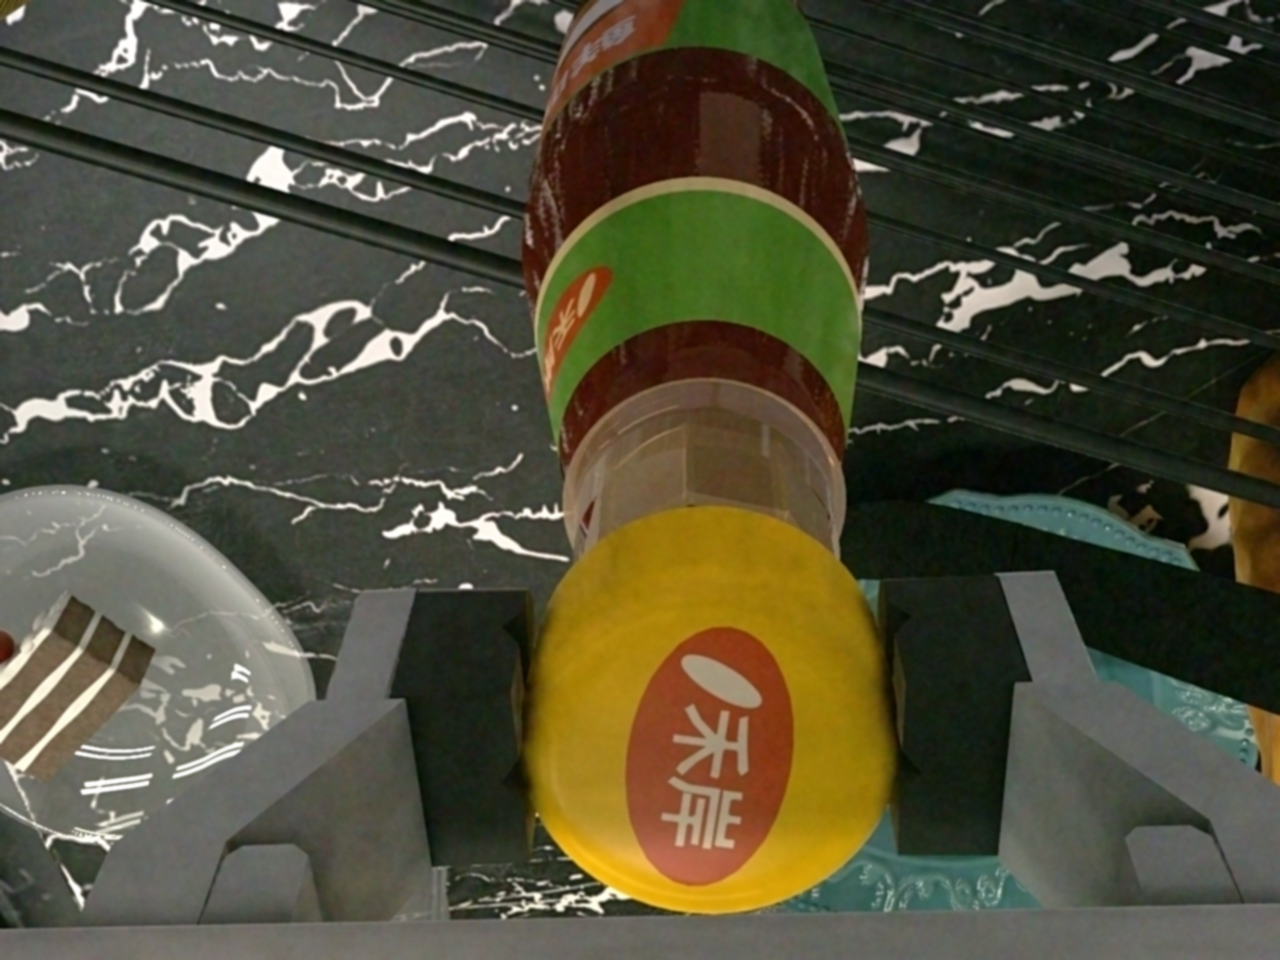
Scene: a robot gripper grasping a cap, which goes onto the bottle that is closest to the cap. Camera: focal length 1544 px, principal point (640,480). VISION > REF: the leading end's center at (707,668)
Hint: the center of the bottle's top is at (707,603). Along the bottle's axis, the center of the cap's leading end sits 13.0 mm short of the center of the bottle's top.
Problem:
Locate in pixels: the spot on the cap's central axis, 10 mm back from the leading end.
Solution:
(708,719)
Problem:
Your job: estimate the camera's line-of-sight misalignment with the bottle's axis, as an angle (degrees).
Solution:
35 degrees
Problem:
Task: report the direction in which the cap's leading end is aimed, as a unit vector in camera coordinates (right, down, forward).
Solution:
[0.03, -0.31, 0.95]
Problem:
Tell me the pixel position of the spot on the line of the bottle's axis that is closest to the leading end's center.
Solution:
(710,685)
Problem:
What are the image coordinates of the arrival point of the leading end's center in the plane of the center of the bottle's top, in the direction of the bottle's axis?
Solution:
(705,586)
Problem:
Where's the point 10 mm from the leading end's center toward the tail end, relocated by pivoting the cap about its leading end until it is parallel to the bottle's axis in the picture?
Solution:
(710,740)
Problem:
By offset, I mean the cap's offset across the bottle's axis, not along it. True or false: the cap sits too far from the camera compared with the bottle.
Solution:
False
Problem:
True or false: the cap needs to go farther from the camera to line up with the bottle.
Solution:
True
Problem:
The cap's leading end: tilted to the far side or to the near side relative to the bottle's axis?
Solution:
Far side
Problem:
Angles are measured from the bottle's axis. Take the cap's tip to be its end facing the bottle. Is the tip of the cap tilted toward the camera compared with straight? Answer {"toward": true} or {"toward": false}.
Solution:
{"toward": false}
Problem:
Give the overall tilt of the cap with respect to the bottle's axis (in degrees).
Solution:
12 degrees
